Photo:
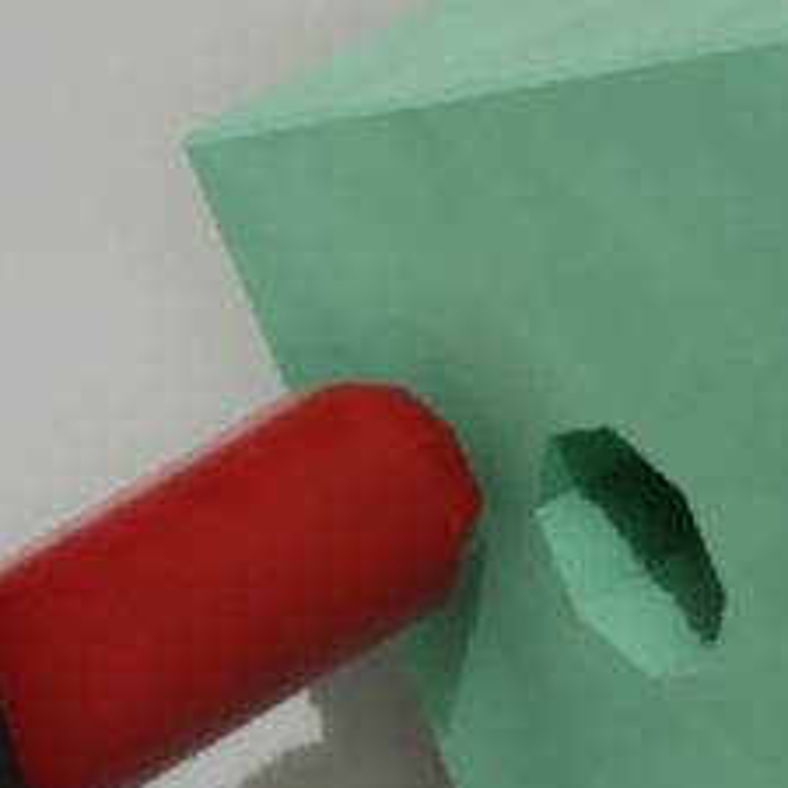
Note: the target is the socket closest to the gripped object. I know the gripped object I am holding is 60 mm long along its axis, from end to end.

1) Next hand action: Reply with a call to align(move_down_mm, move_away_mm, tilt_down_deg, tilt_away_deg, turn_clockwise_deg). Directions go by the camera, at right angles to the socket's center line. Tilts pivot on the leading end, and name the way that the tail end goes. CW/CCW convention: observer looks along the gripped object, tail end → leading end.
align(7.2, -7.0, -1, -1, 0)

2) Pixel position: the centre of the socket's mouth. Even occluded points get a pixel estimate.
[629, 553]

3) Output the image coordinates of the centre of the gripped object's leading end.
[424, 465]

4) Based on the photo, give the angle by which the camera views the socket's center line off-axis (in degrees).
58

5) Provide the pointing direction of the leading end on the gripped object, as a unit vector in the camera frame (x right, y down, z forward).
[0.75, -0.47, 0.46]

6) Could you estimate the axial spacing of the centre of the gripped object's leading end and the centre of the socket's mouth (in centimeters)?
0.22

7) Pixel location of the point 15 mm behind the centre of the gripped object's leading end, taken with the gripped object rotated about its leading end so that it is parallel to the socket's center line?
[143, 621]

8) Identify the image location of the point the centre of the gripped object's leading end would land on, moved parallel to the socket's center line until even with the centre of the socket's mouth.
[464, 442]
